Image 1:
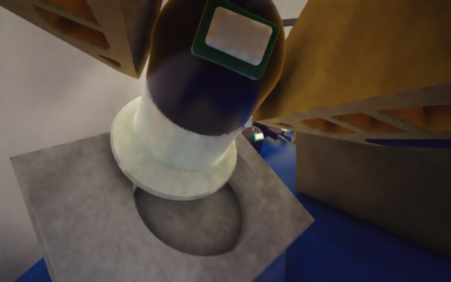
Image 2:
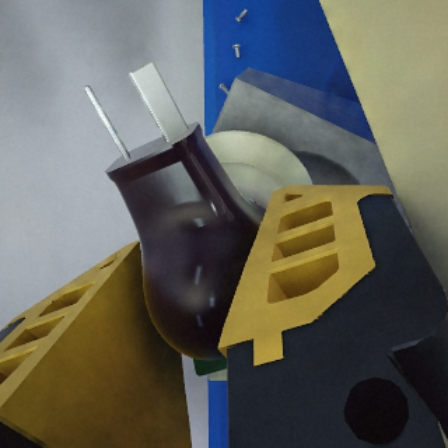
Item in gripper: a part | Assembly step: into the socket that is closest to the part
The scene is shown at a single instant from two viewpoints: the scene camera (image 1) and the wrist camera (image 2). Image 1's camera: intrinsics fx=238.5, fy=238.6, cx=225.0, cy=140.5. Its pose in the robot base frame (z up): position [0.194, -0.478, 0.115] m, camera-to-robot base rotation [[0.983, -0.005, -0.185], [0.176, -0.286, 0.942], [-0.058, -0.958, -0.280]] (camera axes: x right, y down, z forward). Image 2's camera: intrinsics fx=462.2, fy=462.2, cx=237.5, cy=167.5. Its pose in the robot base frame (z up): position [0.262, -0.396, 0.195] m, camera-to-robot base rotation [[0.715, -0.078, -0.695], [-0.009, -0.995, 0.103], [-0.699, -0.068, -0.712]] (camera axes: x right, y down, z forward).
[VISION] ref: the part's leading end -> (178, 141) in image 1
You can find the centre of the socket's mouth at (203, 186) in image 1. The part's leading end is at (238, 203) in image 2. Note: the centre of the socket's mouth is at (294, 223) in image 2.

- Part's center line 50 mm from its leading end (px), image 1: (231, 27)
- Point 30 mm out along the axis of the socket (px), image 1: (231, 135)
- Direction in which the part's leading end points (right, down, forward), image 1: [-0.39, 0.55, 0.74]
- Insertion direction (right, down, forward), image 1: [-0.34, 0.62, 0.70]
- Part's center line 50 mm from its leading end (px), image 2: (212, 304)
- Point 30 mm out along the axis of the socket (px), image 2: (284, 273)
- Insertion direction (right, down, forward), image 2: [0.20, -0.33, 0.92]
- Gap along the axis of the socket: 4.4 mm
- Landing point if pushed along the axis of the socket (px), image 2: (241, 197)
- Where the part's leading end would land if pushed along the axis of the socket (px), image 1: (176, 148)
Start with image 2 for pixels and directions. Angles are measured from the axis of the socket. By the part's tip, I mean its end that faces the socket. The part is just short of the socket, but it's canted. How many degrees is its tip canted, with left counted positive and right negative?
+5°
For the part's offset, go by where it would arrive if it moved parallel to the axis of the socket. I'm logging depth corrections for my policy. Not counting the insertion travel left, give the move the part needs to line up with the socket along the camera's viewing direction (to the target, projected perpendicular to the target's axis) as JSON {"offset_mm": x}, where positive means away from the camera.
{"offset_mm": 2.4}
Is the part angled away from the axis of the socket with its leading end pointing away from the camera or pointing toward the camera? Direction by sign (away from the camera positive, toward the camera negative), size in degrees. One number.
-1
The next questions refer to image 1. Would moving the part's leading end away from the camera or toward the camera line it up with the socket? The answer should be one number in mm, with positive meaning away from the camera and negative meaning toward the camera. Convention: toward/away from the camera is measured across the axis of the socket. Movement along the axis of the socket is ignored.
-11.8
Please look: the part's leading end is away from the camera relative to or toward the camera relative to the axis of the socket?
Away
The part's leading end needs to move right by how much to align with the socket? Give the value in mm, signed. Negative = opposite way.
15.3
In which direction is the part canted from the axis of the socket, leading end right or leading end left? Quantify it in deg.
Left, 4°
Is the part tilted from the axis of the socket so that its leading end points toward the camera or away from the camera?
Away
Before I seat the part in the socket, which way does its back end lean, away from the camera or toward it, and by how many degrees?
Toward the camera, by 4 degrees.
